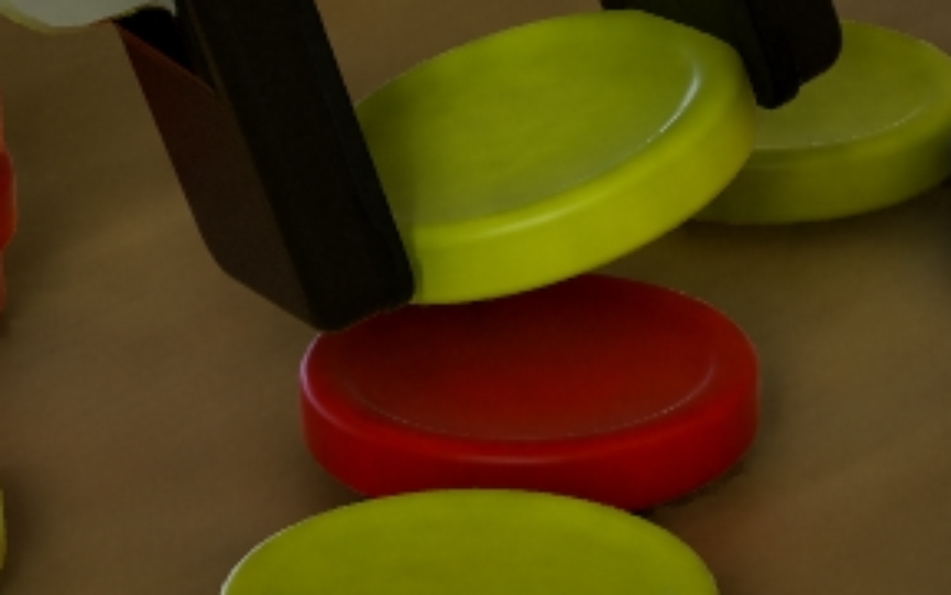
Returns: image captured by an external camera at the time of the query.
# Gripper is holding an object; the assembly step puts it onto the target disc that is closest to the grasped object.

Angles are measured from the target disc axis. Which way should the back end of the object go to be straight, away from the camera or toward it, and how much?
Away from the camera, 3 degrees.

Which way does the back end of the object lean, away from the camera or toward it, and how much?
Toward the camera, 3 degrees.

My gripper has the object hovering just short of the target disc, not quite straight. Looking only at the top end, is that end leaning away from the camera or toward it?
Toward the camera.

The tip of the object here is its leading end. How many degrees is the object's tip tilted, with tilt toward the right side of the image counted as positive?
16°

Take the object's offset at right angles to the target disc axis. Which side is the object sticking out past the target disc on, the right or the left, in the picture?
right

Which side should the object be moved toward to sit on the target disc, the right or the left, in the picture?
left

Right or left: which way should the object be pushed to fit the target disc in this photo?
It should be pushed to the left.
